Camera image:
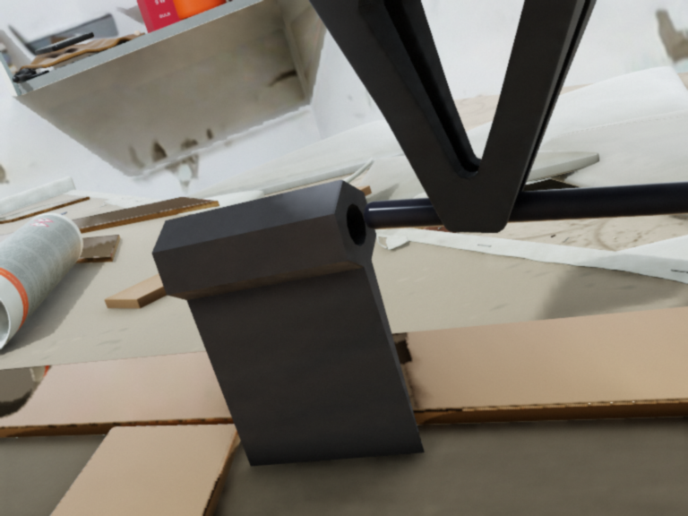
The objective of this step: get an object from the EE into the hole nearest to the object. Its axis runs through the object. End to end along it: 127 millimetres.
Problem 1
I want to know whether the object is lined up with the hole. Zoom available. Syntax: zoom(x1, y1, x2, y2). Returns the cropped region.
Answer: zoom(340, 130, 470, 260)
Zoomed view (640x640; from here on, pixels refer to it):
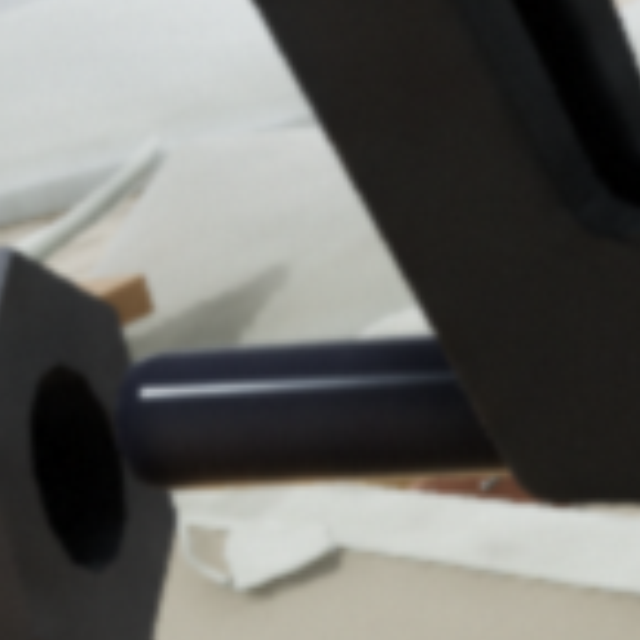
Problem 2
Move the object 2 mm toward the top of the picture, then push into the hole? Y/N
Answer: No. That move goes the wrong way. Swing the object's rear end 8 degrees toward the top of the picture, pivoting on its leading end. Shift the object 2 mm toward the bottom of the picture. Then slide it straight in.
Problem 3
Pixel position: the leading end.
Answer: [130, 423]
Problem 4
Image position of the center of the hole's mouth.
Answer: [78, 468]
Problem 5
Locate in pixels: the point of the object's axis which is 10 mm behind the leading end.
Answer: [306, 413]
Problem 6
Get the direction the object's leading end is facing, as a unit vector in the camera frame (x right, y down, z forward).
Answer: [-0.91, 0.03, 0.41]
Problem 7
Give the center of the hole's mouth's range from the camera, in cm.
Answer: 24.3 cm
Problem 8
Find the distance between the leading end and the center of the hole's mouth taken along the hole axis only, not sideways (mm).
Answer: 4
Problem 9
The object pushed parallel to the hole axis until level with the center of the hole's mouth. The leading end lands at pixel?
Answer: [68, 436]
